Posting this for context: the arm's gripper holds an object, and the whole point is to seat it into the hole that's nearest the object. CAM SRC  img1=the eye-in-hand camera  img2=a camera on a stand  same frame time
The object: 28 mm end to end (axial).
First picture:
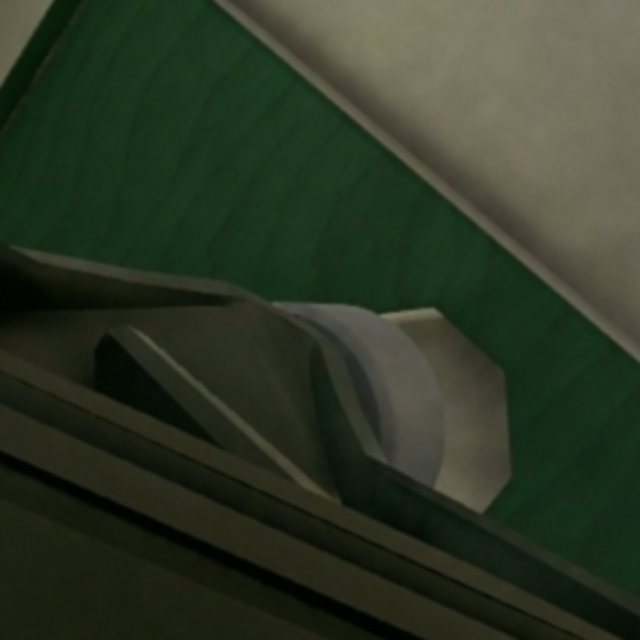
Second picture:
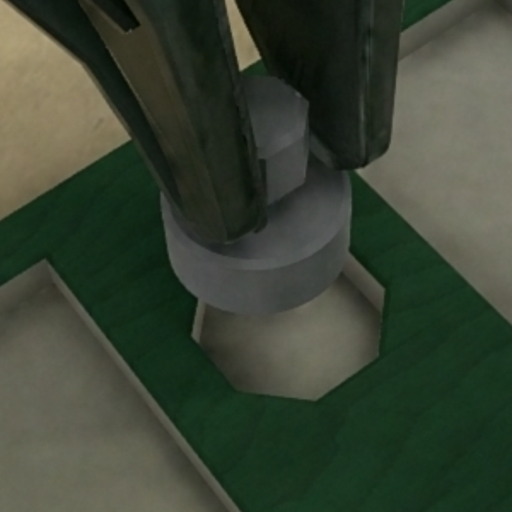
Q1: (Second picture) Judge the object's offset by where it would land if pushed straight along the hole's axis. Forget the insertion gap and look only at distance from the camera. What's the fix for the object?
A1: Move it toward the camera.
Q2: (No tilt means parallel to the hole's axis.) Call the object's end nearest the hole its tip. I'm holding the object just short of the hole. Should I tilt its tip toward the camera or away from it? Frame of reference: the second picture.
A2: Away from the camera.
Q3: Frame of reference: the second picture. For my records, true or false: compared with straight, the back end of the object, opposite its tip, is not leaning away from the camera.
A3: False
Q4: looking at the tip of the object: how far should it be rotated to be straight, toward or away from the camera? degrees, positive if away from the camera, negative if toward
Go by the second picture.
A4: +5°
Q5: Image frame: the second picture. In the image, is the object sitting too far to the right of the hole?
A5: No
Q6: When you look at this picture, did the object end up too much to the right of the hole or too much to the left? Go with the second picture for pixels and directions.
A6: left
